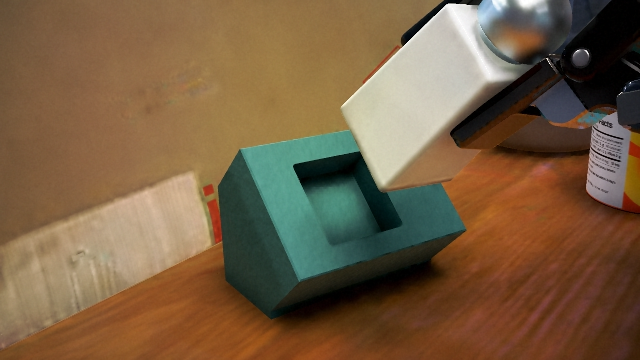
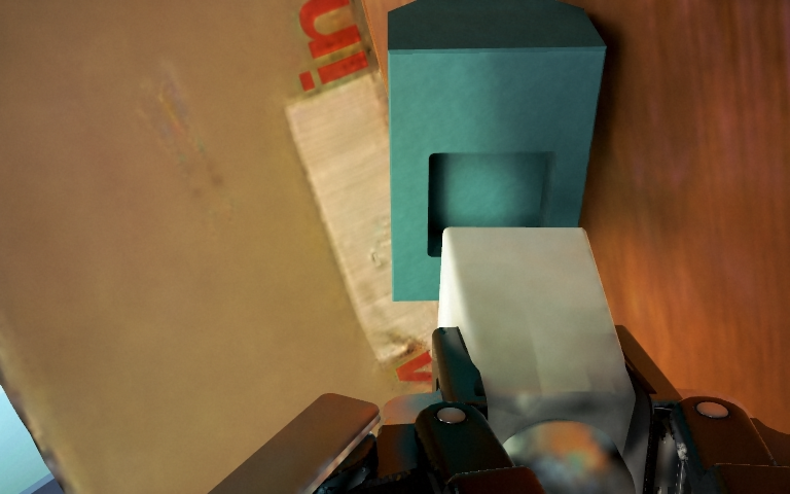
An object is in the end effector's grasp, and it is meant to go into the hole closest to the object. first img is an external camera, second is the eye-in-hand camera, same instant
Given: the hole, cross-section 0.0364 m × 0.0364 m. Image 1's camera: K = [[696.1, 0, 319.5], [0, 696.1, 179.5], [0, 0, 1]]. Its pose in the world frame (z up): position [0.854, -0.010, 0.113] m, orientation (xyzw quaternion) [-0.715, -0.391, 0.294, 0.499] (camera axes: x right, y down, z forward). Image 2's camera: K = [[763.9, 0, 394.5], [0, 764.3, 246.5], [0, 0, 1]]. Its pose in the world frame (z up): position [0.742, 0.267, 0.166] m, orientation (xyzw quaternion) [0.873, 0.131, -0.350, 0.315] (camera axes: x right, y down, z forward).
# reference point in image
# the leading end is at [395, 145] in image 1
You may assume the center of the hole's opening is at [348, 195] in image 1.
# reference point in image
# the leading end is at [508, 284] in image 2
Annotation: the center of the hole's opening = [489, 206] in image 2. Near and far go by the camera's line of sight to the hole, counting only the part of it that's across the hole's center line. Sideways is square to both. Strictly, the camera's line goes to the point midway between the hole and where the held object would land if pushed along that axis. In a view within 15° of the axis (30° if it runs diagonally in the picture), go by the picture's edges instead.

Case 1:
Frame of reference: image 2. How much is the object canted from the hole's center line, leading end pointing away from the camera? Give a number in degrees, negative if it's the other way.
+4.4
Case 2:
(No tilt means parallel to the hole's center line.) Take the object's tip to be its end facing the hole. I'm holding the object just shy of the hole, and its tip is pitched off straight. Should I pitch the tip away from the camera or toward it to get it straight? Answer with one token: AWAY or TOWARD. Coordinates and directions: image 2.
TOWARD
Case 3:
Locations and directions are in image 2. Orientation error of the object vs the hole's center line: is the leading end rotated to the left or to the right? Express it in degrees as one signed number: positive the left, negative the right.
+1.5
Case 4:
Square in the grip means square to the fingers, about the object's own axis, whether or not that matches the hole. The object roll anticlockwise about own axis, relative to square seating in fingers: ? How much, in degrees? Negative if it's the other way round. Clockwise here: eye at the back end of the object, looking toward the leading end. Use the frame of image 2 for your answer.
-1.2
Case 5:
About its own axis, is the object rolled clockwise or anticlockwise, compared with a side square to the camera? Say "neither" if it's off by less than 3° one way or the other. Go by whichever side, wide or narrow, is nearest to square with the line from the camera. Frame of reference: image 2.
clockwise
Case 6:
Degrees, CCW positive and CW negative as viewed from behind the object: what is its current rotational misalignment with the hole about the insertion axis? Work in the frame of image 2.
-1.6°
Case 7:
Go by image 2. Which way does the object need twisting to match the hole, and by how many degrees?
Counterclockwise, 1.6°
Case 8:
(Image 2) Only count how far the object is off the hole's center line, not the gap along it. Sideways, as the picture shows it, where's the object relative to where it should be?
Too far right
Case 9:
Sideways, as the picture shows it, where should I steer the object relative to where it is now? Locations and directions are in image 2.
Further left
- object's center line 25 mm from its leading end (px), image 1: [437, 104]
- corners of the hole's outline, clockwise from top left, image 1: [291, 164], [364, 150], [404, 225], [330, 246]
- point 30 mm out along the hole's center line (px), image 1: [384, 155]
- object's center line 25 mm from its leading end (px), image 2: [523, 346]
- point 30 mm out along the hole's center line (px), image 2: [502, 268]
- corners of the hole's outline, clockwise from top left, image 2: [428, 153], [558, 151], [545, 255], [427, 257]
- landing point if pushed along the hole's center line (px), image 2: [491, 205]
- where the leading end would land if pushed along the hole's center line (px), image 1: [349, 196]
